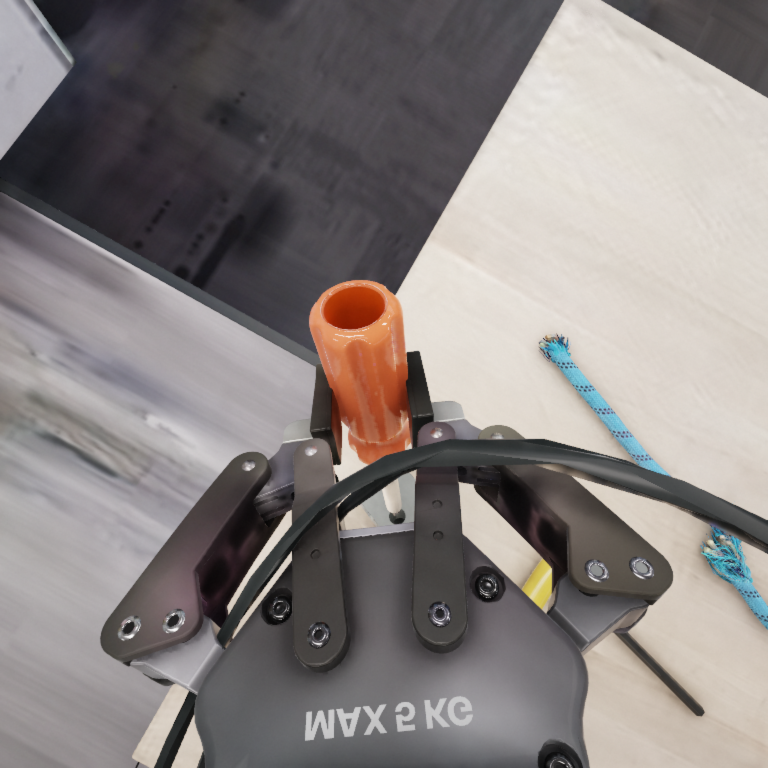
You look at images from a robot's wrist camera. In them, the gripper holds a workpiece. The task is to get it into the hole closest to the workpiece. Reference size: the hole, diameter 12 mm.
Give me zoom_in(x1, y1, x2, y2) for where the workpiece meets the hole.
zoom_in(330, 470, 430, 570)
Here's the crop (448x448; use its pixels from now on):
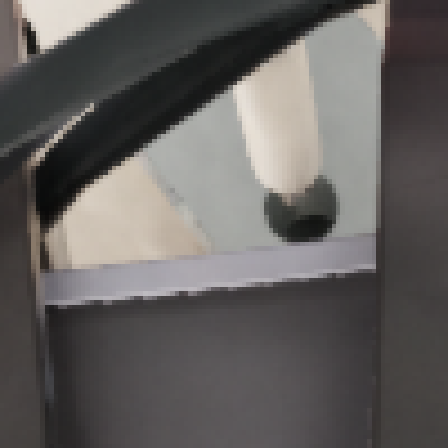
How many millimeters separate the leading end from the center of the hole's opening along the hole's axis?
Can't tell exactly from nearly end-on: probably 2 to 35 mm. A look from the side would help.
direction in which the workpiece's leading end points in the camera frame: [0.09, 0.58, 0.81]
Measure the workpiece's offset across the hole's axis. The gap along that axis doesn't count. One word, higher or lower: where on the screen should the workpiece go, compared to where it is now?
higher
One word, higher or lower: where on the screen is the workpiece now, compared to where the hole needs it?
lower
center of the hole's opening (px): (301, 206)
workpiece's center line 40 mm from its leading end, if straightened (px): (272, 119)
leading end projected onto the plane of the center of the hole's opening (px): (304, 230)
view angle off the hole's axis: 13°
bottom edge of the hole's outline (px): (302, 245)
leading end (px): (293, 193)
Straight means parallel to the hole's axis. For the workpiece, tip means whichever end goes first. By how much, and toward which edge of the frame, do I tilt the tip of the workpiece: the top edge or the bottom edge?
5° toward the top edge
